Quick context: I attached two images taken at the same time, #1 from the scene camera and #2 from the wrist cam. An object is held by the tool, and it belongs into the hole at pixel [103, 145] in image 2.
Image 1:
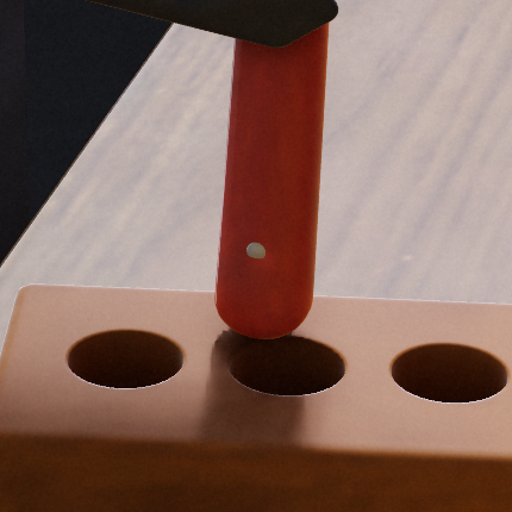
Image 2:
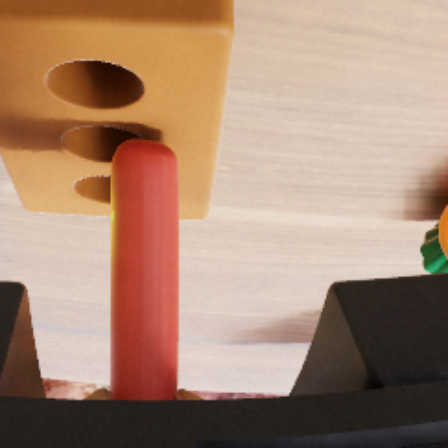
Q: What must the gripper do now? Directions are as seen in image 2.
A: Shift the object 9 mm left and 6 mm to the far side. Then slide it straight in.
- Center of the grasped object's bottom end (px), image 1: (261, 328)
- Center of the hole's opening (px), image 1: (287, 365)
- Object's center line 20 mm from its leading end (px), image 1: (266, 227)
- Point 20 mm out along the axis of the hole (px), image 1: (289, 262)
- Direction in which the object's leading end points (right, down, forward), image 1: [-0.03, 0.86, 0.51]
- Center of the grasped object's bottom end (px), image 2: (144, 144)
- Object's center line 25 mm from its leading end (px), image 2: (135, 249)
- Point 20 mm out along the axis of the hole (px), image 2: (96, 225)
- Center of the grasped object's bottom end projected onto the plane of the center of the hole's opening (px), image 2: (145, 138)
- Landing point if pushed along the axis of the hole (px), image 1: (261, 337)
